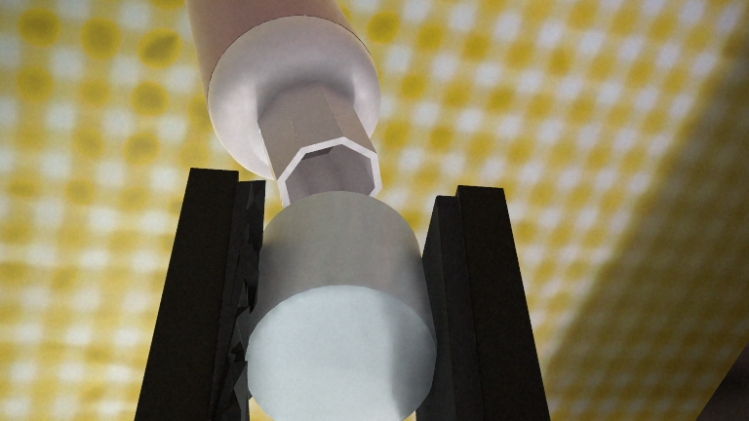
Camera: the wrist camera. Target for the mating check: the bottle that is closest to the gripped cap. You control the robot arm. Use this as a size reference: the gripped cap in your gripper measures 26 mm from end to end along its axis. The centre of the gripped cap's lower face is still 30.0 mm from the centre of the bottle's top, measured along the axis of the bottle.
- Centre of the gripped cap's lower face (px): (338, 264)
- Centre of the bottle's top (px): (330, 185)
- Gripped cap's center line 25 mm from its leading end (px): (340, 363)
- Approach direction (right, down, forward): [-0.27, -0.57, 0.77]
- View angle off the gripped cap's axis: 31 degrees
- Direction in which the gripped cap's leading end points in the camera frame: [-0.05, -0.47, 0.88]
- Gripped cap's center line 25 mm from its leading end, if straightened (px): (383, 380)
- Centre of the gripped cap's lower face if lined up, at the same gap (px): (374, 288)
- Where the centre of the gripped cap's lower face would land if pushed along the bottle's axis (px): (298, 161)
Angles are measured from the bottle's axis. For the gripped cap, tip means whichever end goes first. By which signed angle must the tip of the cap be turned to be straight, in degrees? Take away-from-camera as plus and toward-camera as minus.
-12°
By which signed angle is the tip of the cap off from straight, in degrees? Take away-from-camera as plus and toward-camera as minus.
+12°
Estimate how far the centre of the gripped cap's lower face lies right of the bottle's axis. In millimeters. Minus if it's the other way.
-3.8
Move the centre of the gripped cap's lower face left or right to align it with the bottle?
Right
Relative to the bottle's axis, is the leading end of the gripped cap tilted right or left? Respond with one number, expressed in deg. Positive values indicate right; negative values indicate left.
10
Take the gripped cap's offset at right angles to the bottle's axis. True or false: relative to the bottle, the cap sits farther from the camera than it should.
False
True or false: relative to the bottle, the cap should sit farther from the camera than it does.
True
